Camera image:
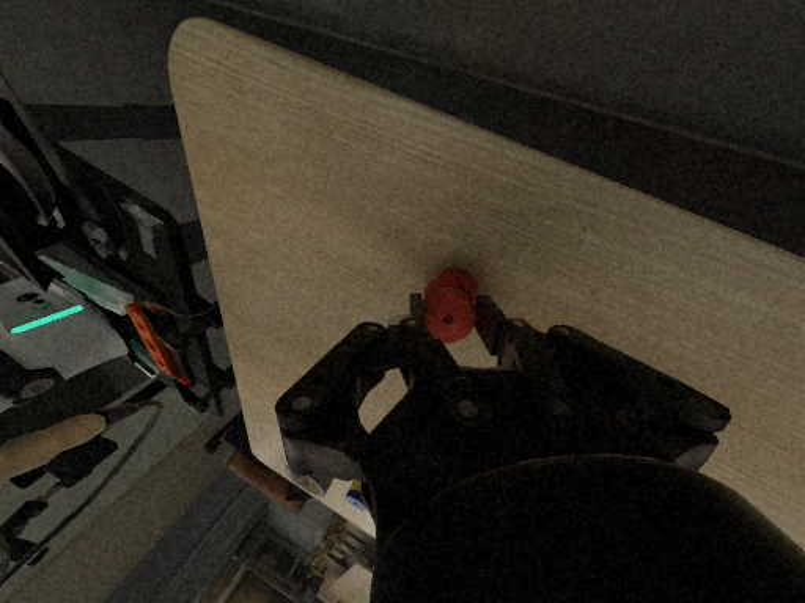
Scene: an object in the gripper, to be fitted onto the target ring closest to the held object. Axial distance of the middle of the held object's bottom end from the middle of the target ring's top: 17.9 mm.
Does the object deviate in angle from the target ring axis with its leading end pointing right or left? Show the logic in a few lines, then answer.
Leading end at (445, 313)
10 mm back along its center line: (448, 319)
If it were straight, that would be at (441, 321)
The difference has a component of 5.0 px right
At about 1.59 px/mm, that's 5.0 / 1.59 = 3.1 mm
Its tail end leans asin(3.1 / 10) = 18° that way, so its leading end points left
Final answer: left
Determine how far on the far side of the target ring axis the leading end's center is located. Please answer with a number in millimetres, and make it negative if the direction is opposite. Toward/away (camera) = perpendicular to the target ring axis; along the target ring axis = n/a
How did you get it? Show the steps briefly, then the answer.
Leading end at (445, 313), target ring at (447, 300)
Gap along the axis ≈ 17.9 mm
Pushed straight on, it lands at (451, 299)
Its miss has a component of 2.4 px toward the camera
Scale that way ≈ 1.14 px/mm
Offset = 2.4 / 1.14 = 2.1 mm
Final answer: -2.1
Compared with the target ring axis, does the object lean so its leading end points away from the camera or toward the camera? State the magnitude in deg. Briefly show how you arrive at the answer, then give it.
Leading end at (445, 313)
10 mm back along its center line: (448, 319)
If it were straight, that would be at (441, 321)
The difference has a component of 4.2 px toward the camera
At about 1.21 px/mm, that's 4.2 / 1.21 = 3.5 mm
Its tail end leans asin(3.5 / 10) = 20° that way, so its leading end points away from the camera
Final answer: away, 20°
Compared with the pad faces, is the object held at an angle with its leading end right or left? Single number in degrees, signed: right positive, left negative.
0
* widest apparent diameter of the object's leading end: 55 px
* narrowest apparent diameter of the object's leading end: 49 px
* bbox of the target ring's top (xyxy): [423, 277, 473, 320]
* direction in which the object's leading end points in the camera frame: [-0.03, -0.34, 0.94]
